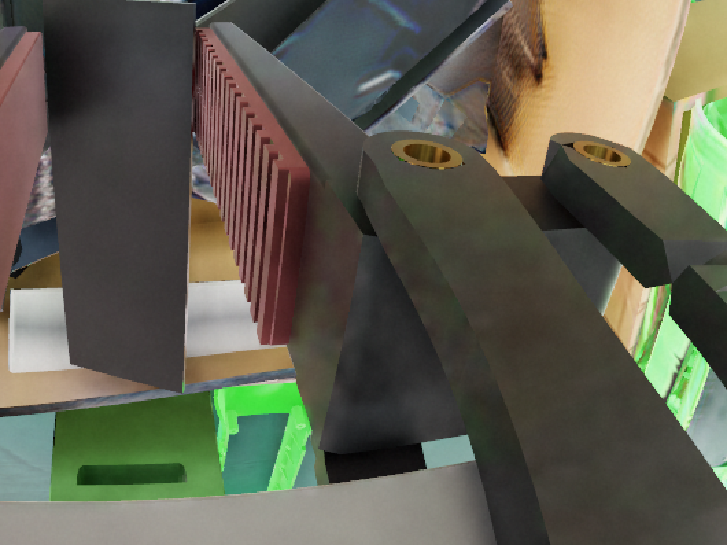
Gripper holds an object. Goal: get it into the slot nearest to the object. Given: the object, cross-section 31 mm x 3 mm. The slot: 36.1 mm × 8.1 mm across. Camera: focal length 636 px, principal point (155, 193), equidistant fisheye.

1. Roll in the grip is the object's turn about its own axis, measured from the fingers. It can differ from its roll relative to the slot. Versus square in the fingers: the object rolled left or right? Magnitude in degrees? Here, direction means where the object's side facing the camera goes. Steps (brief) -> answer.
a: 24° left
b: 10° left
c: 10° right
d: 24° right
Across its leading end, its midline runs from (72, 360) to (184, 389)
Square in the fingers, that would run from (66, 376) to (187, 373)
So it's rolled about 24° left
=> a

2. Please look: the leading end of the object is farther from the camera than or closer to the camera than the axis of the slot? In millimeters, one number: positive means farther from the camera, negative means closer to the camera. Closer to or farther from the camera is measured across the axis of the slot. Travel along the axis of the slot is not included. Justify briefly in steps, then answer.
Leading end at (126, 375), slot at (131, 474)
Gap along the axis ≈ 59.0 mm
Pushed straight in, it lands at (131, 494)
Its miss has a component of 20.1 px closer to the camera
Scale that way ≈ 2.52 px/mm
Offset = 20.1 / 2.52 = 8.0 mm
=> -8.0

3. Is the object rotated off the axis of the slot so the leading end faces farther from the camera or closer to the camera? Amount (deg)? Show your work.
If it were straight, the object would be seen about 42° from end-on
It's seen about 47° from end-on
Its back end leans 47 - 42 = 5° farther from the camera, so its leading end points closer to the camera
=> Closer, 5°

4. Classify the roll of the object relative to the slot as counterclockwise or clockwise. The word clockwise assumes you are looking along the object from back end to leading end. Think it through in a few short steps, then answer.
Across its leading end, its midline runs from (72, 360) to (184, 389)
Matched to the slot, that would run from (66, 376) to (187, 373)
So it's rolled about 23° clockwise
=> Clockwise

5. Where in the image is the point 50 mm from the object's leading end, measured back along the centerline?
(121, 201)

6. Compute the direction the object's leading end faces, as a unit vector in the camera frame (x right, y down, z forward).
[0.00, 0.89, 0.45]

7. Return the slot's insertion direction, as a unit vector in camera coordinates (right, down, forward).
[0.00, 0.85, 0.52]

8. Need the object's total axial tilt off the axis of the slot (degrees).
5°
